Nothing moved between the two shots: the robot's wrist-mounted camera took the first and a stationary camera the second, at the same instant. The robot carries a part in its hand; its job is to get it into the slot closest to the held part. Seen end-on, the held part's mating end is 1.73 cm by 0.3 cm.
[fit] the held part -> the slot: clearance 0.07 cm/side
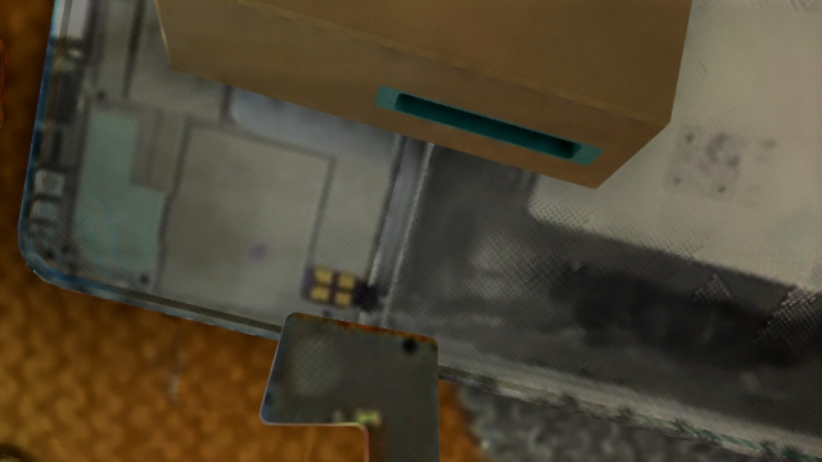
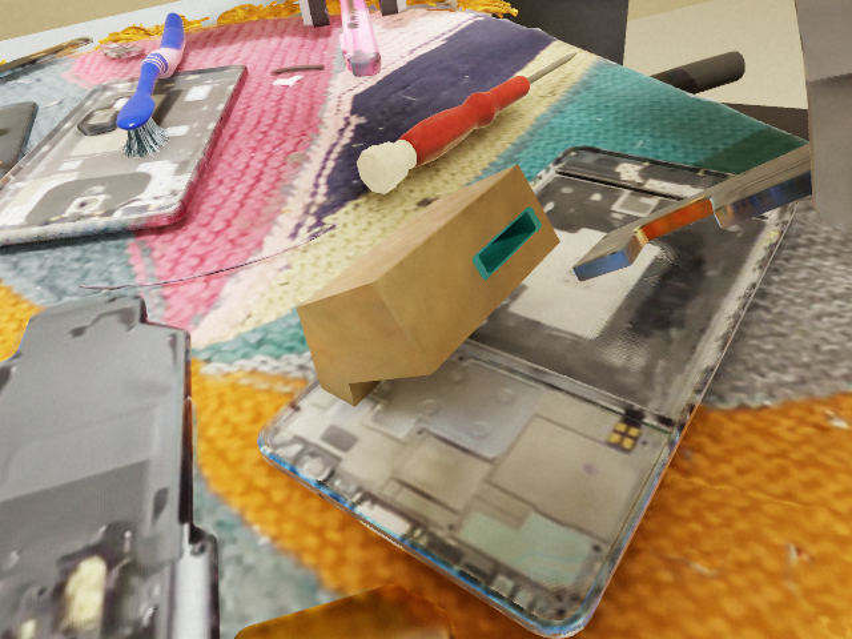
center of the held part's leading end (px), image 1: (357, 319)
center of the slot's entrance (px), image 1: (487, 127)
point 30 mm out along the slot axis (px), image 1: (416, 425)
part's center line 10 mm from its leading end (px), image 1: (353, 422)
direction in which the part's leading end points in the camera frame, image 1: [0.02, -0.95, 0.31]
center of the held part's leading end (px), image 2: (587, 260)
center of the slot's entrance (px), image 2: (508, 241)
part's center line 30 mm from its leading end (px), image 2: (768, 184)
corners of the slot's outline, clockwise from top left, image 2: (477, 255), (526, 210), (536, 228), (488, 274)
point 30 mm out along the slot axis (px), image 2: (637, 199)
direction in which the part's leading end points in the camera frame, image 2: [-0.69, 0.30, 0.66]
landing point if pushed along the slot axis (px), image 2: (502, 282)
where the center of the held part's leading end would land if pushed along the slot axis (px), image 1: (408, 125)
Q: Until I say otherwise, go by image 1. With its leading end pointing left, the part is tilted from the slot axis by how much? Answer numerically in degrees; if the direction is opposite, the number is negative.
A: 12.3
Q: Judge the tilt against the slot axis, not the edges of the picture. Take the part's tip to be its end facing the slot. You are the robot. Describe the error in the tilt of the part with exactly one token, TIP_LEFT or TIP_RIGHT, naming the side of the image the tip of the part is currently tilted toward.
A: TIP_LEFT
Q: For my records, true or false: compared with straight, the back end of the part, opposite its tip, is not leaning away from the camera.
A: True
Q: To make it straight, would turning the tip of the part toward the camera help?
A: Yes
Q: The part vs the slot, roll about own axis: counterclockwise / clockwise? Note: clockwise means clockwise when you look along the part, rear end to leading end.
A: clockwise
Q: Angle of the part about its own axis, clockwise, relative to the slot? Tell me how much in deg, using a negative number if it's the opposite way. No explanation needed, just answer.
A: 5.1
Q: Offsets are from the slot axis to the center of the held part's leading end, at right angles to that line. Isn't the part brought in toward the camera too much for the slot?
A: No
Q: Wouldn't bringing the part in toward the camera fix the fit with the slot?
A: Yes
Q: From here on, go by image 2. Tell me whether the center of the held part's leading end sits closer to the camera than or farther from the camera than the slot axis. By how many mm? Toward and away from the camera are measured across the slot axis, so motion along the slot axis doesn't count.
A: closer, 5.1 mm
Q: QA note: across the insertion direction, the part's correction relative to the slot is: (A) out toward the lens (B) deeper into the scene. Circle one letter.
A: B
